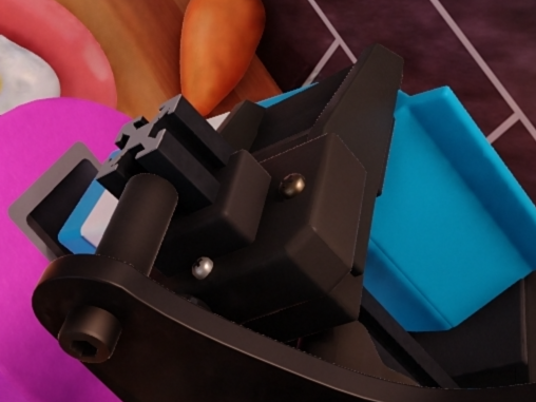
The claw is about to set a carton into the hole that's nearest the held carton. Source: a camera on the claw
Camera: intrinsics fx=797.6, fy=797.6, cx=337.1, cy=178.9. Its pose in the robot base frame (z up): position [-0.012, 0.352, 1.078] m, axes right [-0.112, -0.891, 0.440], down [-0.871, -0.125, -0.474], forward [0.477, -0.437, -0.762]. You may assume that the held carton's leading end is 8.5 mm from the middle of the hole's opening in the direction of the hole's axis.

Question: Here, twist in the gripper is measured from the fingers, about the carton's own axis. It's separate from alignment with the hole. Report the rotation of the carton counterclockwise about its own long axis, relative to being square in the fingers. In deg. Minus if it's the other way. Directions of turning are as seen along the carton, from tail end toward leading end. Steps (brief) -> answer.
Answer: Across its leading end, its midline runs from [82, 192] to [214, 304]
Square in the fingers, that would run from [83, 190] to [213, 305]
So it's rolled about 1° counterclockwise
=> 1
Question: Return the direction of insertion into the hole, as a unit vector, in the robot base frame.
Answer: [0.00, 0.46, -0.89]
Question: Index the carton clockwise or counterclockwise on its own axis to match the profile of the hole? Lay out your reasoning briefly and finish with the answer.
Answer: Across its leading end, its midline runs from [82, 192] to [214, 304]
Matched to the hole, that would run from [95, 177] to [204, 319]
So it's rolled about 13° counterclockwise
=> clockwise
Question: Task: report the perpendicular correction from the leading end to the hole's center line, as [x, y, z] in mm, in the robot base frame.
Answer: [0.4, 2.2, 1.2]
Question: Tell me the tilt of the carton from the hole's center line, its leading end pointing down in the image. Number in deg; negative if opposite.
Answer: -9
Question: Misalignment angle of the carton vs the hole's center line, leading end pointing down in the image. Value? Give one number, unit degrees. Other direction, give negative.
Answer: -9
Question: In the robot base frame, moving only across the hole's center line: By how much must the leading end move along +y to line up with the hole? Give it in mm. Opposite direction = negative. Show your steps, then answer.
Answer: Move down in the image ≈ -1.8 mm, along [-0.83, -0.50, -0.26]
Move farther from the camera ≈ -1.8 mm, along [0.56, -0.73, -0.38]
y: -1.8 × -0.5 + -1.8 × -0.73 = 2.2 mm
=> 2.2
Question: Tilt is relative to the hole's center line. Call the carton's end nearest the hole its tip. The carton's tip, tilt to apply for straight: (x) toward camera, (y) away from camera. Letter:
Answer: x
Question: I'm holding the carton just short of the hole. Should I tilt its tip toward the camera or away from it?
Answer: Toward the camera.
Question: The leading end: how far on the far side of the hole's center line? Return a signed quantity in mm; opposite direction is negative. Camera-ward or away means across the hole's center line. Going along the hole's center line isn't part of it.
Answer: 1.8
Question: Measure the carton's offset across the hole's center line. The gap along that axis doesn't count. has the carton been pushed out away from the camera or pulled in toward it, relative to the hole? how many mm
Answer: pushed out away from the camera, 1.8 mm
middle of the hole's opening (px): [119, 258]
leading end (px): [152, 251]
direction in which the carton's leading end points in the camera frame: [-0.76, 0.17, 0.63]
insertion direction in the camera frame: [-0.80, 0.36, 0.47]
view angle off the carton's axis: 37°
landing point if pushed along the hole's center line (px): [127, 262]
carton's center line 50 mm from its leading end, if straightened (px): [323, 172]
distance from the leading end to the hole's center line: 2.5 mm
